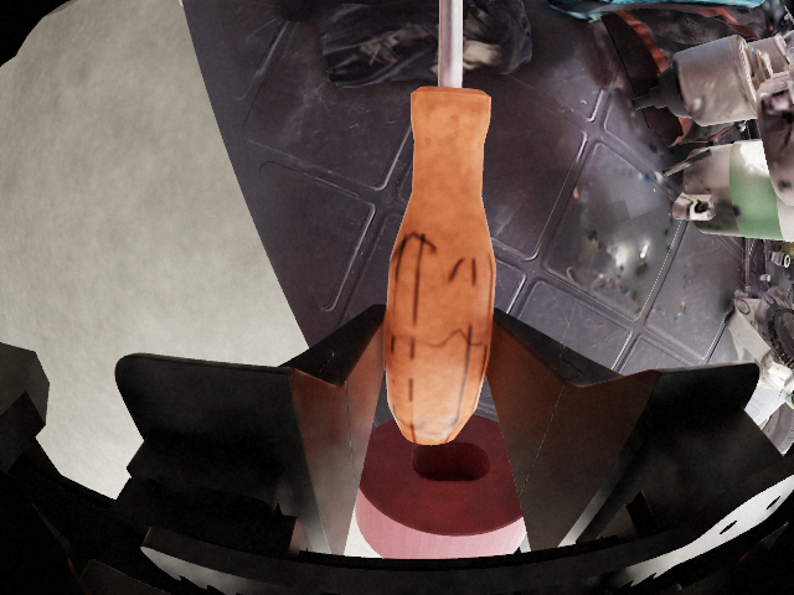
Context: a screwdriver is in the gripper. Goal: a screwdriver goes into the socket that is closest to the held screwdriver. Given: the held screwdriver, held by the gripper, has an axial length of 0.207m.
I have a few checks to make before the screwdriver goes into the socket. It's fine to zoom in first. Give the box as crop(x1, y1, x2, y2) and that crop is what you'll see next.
crop(120, 40, 600, 520)
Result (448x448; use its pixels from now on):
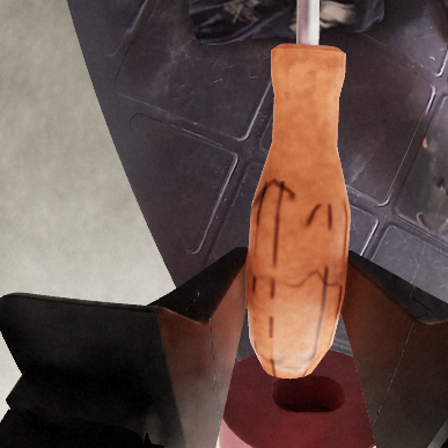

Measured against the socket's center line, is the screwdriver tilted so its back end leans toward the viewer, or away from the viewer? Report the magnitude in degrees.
Toward, 10°

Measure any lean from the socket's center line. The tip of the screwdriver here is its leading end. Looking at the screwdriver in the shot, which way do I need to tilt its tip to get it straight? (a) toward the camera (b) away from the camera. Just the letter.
a

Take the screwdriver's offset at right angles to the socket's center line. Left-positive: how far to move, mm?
-9.7 mm

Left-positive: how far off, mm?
9.7 mm

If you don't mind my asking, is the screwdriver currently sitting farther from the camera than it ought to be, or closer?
closer

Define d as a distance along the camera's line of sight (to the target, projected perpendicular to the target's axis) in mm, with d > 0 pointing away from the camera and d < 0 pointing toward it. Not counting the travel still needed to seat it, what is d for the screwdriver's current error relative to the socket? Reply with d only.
-9.1
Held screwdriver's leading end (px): (287, 369)
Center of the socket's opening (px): (308, 392)
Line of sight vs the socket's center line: 50°
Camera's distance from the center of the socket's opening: 15.0 cm
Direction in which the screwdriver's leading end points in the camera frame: [-0.01, 0.91, 0.42]
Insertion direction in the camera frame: [-0.04, 0.97, 0.26]
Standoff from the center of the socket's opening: 18.6 mm
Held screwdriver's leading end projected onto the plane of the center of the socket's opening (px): (283, 404)
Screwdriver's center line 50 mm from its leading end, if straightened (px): (298, 243)
